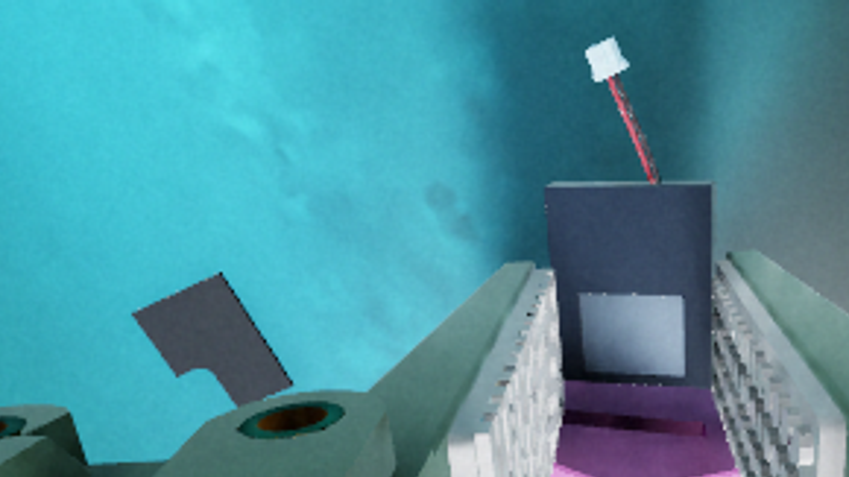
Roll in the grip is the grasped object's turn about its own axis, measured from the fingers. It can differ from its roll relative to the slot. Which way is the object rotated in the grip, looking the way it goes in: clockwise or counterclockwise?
clockwise
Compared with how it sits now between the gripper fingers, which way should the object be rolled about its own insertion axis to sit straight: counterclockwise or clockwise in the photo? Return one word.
counterclockwise
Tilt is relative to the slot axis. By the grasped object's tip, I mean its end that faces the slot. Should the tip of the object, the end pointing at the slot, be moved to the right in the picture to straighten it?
No
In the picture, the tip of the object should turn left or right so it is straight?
left
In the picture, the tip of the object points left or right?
right
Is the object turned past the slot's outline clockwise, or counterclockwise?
clockwise
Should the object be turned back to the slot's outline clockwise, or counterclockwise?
counterclockwise
